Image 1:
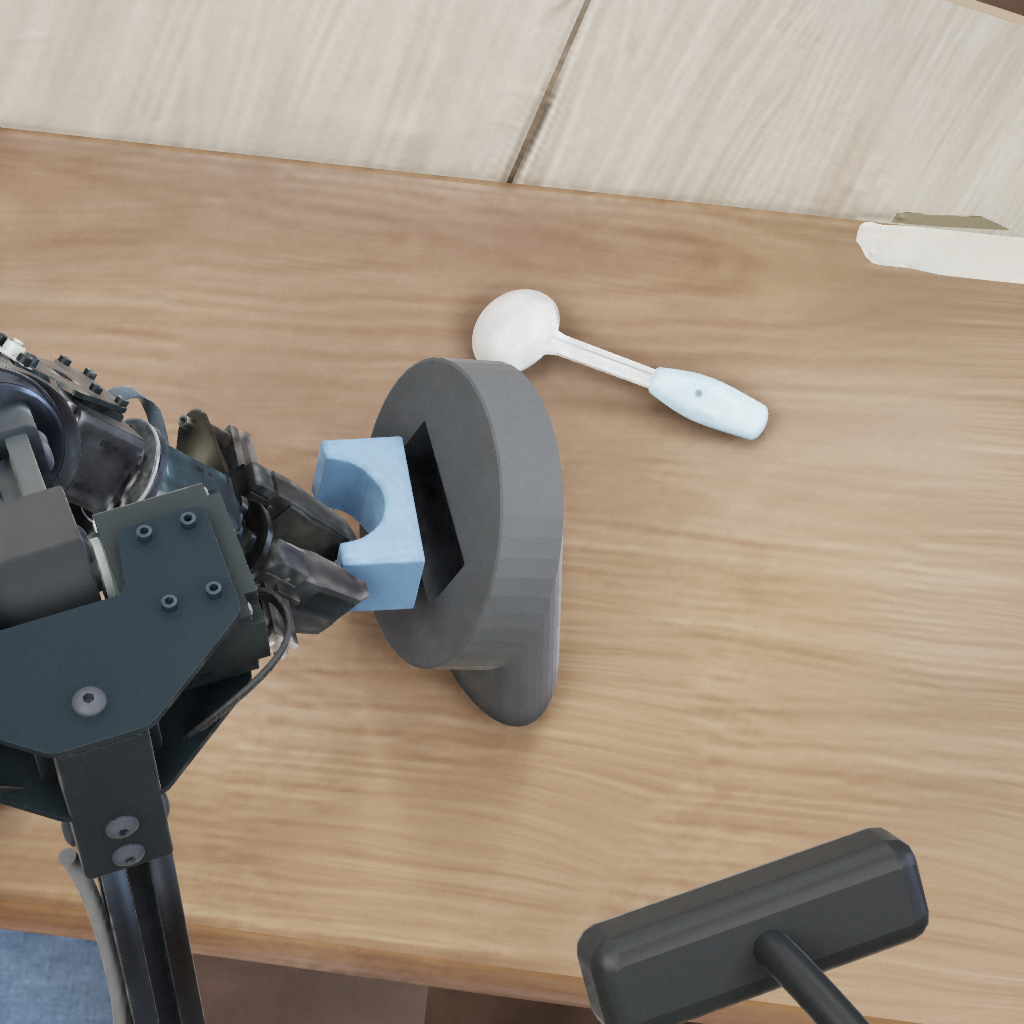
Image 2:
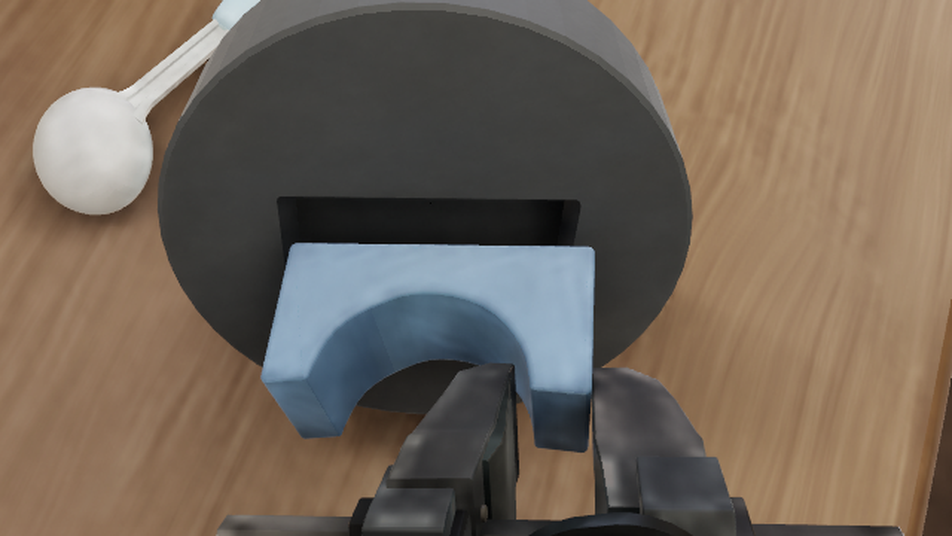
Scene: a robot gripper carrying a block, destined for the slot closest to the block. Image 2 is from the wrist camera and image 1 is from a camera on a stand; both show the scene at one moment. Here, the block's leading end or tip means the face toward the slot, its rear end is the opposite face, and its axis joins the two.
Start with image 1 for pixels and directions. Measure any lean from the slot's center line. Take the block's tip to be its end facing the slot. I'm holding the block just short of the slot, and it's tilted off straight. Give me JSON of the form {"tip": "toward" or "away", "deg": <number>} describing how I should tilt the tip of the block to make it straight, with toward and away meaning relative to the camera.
{"tip": "away", "deg": 16}

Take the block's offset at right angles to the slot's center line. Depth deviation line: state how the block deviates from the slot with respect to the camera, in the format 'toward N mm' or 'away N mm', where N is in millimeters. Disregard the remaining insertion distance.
toward 2.4 mm

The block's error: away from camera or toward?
Toward the camera.

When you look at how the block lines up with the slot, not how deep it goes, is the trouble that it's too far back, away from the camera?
No

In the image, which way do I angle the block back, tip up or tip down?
Tip down

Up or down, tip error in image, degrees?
Up 2°

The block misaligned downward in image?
Yes
